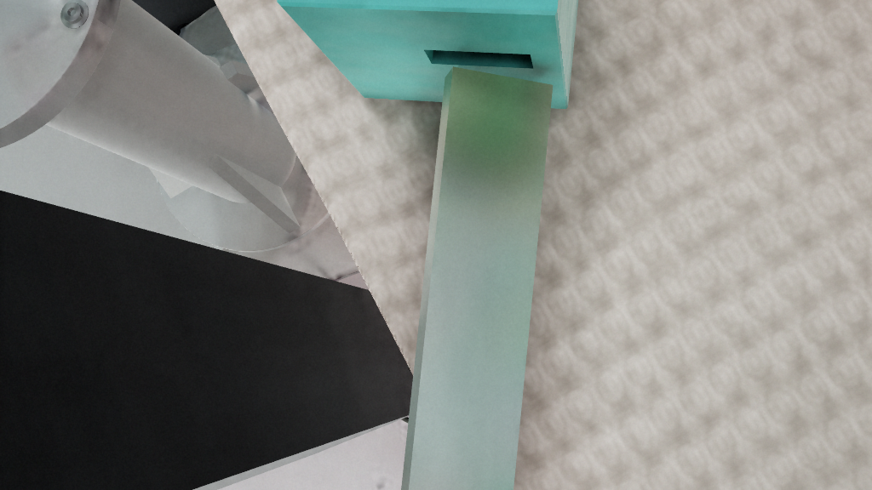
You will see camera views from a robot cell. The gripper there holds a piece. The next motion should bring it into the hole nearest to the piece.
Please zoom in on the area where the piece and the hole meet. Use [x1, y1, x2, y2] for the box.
[210, 0, 670, 460]
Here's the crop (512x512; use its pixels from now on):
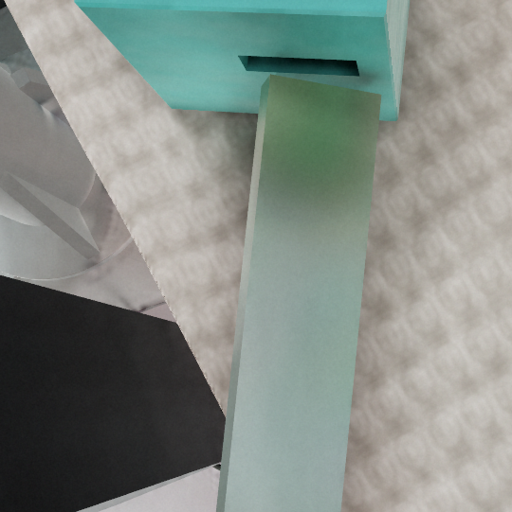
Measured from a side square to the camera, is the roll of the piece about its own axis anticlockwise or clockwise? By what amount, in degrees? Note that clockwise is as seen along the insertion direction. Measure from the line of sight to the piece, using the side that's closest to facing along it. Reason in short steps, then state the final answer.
Across its leading end, its midline runs from (265, 80) to (374, 98)
Square to the camera, that would run from (264, 84) to (378, 94)
So it's rolled about 14° clockwise
Answer: 14° clockwise
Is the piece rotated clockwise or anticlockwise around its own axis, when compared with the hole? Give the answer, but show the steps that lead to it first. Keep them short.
Across its leading end, its midline runs from (265, 80) to (374, 98)
Matched to the hole, that would run from (265, 87) to (378, 92)
So it's rolled about 23° clockwise
Answer: Clockwise
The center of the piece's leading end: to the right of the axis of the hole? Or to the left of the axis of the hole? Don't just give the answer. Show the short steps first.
Leading end at (320, 89), hole at (299, 65)
Gap along the axis ≈ 4.2 mm
Pushed straight in, it lands at (323, 68)
Its miss has a component of 24.0 px to the right
Scale that way ≈ 5.3 px/mm
Offset = 24.0 / 5.3 = 4.5 mm
Answer: Right
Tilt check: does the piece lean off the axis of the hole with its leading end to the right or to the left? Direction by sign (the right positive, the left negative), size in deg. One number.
0
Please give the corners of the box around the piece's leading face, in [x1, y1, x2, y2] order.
[261, 74, 381, 104]
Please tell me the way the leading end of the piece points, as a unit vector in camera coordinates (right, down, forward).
[0.11, -0.99, 0.10]
